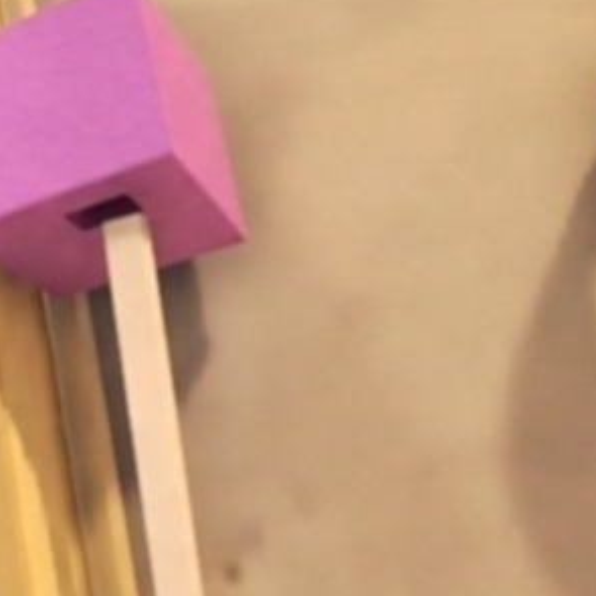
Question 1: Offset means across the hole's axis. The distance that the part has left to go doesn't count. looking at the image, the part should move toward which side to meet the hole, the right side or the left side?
the left side
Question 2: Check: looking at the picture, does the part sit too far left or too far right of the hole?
Too far right
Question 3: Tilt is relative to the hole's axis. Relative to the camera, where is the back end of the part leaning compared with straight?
Away from the camera
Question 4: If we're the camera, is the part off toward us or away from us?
toward us
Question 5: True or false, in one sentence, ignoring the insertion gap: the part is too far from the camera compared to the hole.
False, it is not too far from the camera.
